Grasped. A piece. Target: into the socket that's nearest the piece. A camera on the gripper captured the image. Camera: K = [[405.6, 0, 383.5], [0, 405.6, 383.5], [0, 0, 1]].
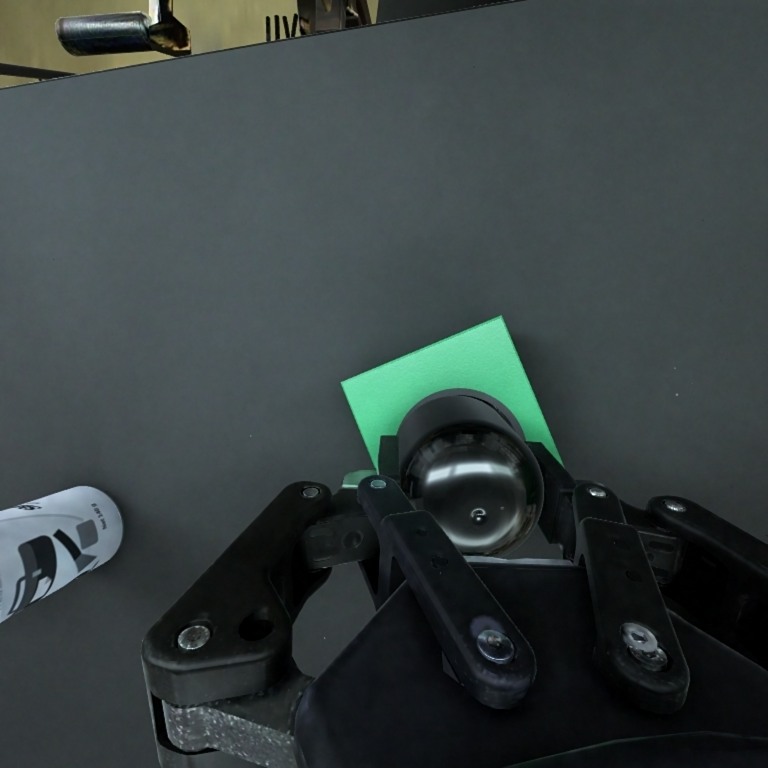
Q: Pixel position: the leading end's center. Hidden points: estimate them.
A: (452, 453)
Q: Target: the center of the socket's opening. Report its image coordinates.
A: (459, 453)
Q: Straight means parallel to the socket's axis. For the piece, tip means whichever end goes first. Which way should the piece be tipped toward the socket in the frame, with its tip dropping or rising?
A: dropping
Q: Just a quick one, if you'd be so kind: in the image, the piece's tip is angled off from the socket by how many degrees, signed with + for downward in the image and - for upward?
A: -10°
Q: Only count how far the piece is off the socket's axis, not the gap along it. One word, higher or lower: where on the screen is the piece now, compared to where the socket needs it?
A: higher
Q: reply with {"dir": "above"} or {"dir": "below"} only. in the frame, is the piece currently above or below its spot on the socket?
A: {"dir": "above"}
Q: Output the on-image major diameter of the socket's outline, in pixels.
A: 120 px
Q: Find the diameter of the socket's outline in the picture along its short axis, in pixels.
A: 116 px
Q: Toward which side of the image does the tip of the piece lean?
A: Left
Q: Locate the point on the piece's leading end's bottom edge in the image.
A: (450, 508)
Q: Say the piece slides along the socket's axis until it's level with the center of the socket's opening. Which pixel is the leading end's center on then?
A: (452, 450)
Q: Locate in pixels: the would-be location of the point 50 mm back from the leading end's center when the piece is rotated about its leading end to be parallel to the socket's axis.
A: (456, 486)
